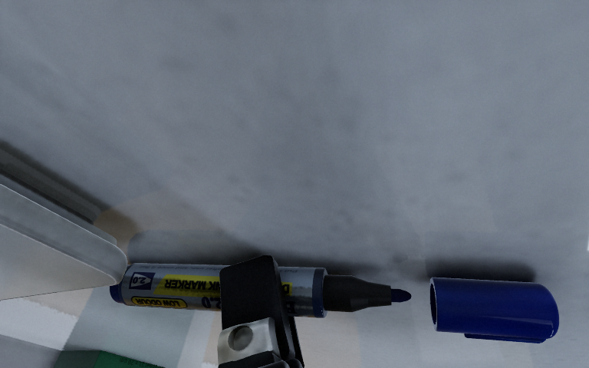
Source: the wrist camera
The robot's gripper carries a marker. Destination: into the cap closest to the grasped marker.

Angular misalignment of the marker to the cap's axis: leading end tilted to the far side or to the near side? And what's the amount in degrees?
1° to the near side

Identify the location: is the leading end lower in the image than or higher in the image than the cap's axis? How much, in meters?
0.0021 m higher

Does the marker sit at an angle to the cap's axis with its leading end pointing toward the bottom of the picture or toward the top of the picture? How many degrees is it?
1° up

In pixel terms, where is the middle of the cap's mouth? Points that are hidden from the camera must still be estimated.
(433, 303)

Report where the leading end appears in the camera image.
(411, 296)

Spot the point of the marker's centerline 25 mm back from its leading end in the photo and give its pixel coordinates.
(341, 293)

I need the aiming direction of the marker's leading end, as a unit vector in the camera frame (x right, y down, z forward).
[0.97, -0.04, -0.25]

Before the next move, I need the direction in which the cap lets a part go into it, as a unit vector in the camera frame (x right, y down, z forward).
[0.97, -0.03, -0.25]

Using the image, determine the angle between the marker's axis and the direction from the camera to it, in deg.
86

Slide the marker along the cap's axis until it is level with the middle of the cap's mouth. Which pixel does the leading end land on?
(432, 297)
